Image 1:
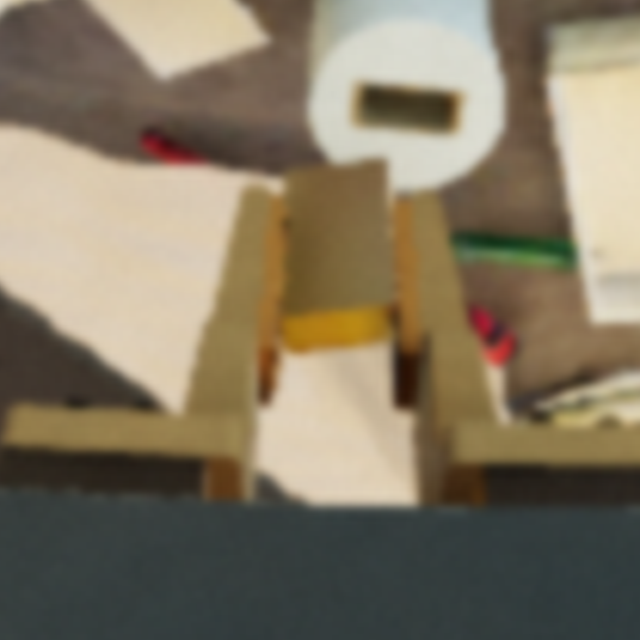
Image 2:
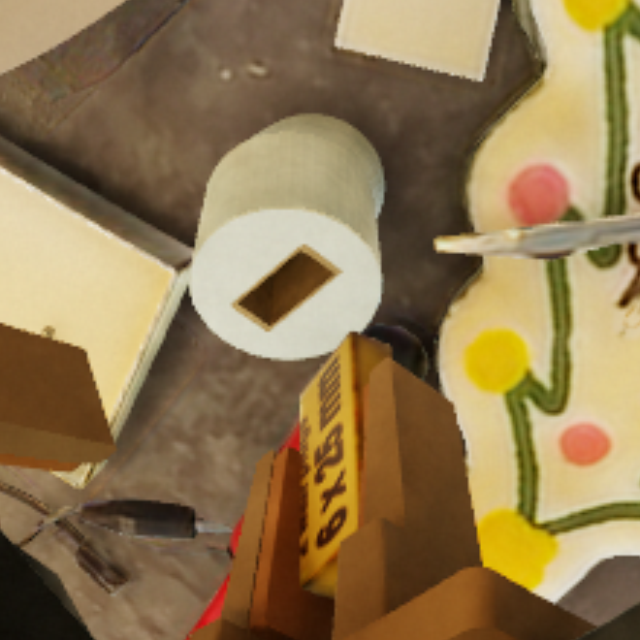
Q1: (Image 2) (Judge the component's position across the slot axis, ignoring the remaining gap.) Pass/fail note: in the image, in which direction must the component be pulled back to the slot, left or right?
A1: Left

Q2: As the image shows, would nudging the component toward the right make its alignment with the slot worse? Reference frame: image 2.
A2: Yes

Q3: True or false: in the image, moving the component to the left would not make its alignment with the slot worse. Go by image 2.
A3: True

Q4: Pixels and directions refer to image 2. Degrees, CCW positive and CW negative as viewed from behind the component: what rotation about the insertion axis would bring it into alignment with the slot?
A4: -14.3°

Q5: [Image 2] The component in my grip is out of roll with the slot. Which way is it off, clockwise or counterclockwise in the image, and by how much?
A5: Counterclockwise, by 14.3°.

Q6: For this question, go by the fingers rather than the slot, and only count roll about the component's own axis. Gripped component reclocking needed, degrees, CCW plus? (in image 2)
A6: -11.2°

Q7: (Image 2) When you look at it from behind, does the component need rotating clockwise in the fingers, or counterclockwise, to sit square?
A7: clockwise

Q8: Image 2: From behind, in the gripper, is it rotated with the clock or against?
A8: against

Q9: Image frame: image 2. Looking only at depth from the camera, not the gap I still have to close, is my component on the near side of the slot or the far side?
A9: It's on the near side.
